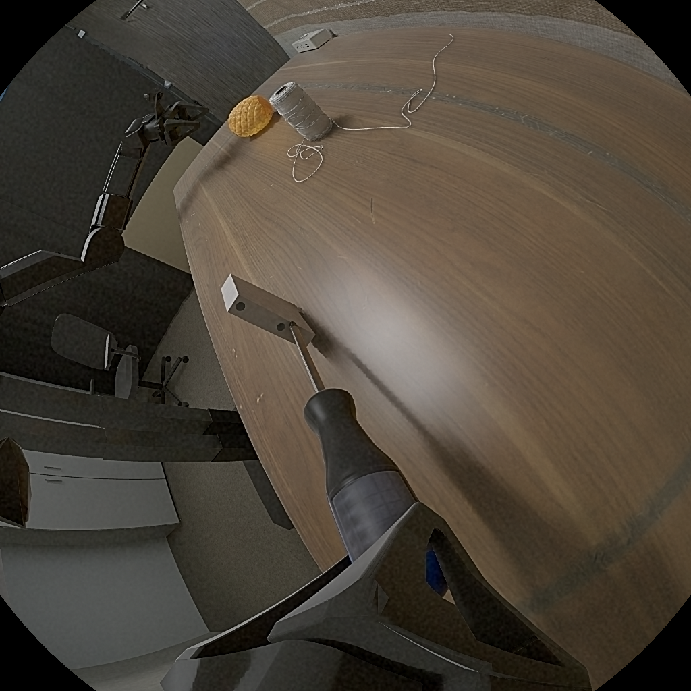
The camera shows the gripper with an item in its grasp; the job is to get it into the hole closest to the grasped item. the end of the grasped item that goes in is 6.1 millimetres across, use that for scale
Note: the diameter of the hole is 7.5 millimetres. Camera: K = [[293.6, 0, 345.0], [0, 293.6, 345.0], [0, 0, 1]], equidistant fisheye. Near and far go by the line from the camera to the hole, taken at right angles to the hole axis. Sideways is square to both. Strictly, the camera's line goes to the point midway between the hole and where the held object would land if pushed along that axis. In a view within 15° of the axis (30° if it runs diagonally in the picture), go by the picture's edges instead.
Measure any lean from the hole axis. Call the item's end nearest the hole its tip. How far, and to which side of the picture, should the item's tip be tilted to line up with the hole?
6° to the left

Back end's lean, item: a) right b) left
b

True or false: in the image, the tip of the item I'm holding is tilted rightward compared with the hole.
True

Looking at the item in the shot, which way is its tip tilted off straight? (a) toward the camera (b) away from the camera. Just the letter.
b

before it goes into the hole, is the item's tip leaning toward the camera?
no

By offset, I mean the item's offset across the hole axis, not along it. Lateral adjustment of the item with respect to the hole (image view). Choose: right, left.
Left
